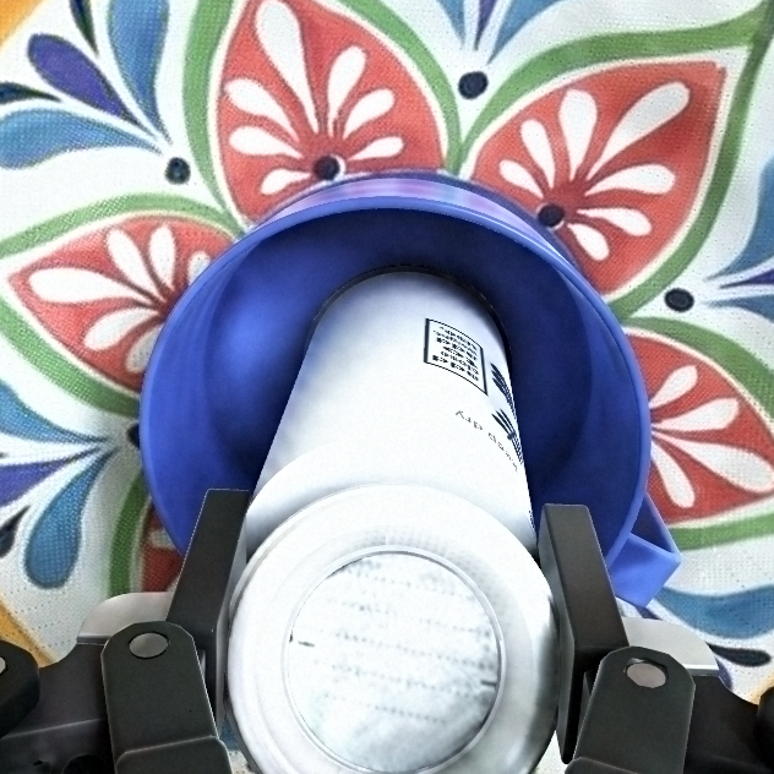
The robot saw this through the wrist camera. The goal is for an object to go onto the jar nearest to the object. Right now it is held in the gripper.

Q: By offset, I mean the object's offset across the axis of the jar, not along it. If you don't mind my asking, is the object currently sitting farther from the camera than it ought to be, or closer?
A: farther

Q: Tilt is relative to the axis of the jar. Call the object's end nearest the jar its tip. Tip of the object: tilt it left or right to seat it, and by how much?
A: Right by 3°

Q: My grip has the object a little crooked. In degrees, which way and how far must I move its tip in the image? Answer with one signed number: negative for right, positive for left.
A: -3°

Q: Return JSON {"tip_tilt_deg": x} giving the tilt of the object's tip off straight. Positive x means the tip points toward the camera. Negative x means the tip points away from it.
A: {"tip_tilt_deg": -22}

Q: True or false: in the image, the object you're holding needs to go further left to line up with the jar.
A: True
